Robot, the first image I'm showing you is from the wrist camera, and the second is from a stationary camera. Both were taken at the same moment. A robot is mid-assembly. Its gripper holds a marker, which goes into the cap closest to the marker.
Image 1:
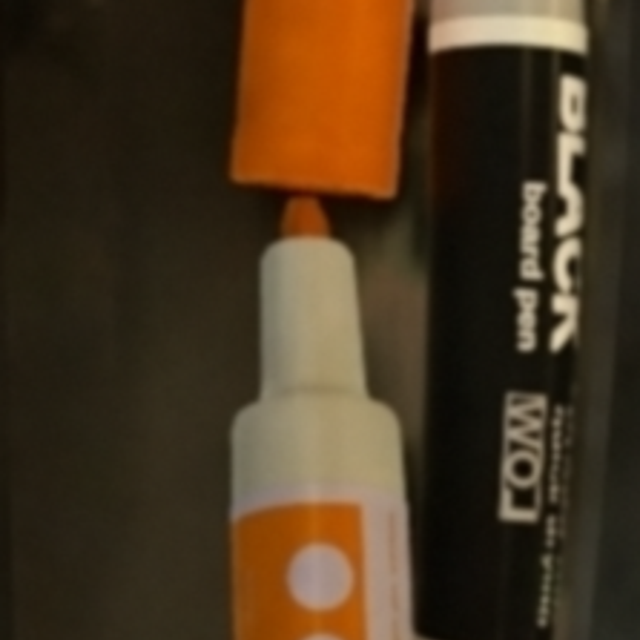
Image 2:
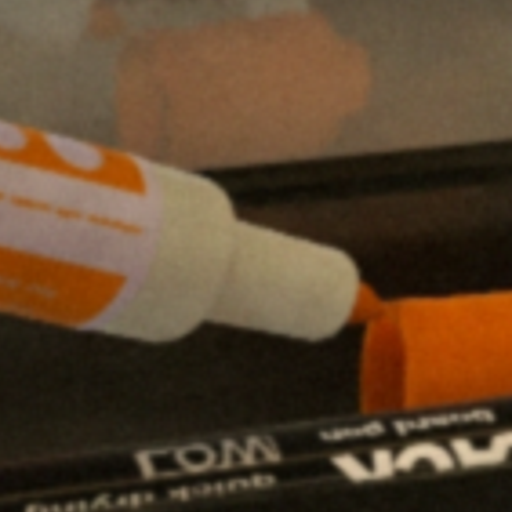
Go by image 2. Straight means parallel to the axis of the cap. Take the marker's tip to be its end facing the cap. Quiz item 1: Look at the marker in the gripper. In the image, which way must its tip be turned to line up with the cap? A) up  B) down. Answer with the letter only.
A

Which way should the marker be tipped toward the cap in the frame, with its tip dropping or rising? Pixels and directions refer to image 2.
rising

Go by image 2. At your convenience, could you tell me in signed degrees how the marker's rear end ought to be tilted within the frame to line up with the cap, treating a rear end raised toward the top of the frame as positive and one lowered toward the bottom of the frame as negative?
-15°

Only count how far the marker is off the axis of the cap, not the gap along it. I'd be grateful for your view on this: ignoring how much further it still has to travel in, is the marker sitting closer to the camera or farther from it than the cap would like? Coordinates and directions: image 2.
closer

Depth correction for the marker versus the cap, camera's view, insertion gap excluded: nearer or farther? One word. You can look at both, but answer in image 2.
farther

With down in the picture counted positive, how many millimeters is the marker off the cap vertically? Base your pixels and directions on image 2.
-8.1 mm

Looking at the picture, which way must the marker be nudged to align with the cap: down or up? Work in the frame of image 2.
Down

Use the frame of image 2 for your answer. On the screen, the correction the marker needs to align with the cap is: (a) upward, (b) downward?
(b) downward

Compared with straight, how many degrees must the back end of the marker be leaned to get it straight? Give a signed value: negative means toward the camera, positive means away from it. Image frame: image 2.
+21°

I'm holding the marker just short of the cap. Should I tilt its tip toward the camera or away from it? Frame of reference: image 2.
Toward the camera.
